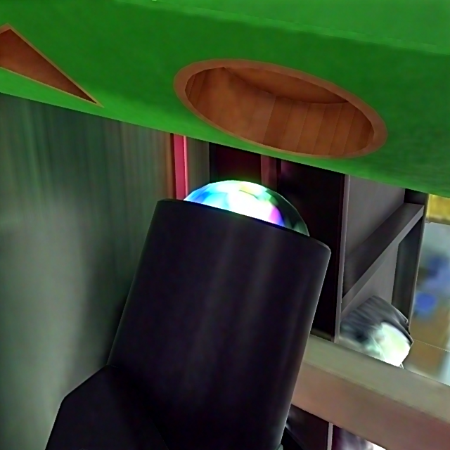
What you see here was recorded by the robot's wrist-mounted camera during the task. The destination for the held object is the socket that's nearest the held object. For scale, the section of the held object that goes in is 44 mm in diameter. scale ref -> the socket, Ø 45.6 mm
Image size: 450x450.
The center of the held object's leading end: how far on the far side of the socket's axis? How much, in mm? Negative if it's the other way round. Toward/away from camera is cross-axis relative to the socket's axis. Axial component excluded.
6
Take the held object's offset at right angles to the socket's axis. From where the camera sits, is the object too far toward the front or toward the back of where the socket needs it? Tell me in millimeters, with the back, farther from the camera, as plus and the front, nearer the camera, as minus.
+6 mm
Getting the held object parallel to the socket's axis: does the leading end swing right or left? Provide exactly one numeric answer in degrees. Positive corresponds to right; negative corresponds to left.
0
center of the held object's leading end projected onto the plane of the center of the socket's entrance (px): x=272, y=126
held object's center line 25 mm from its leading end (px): x=227, y=282
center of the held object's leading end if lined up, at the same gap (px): x=257, y=181
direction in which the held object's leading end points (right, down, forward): [0.28, -0.96, 0.09]
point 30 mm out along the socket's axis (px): x=240, y=238
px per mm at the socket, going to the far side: 1.5
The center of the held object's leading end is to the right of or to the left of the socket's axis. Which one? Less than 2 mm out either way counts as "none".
none
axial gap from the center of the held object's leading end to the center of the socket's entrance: 16 mm
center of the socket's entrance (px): x=275, y=119
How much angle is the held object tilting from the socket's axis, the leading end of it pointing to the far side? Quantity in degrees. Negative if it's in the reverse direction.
1
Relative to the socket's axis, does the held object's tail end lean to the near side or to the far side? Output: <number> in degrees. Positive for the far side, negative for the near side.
-1
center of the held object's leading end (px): x=255, y=185
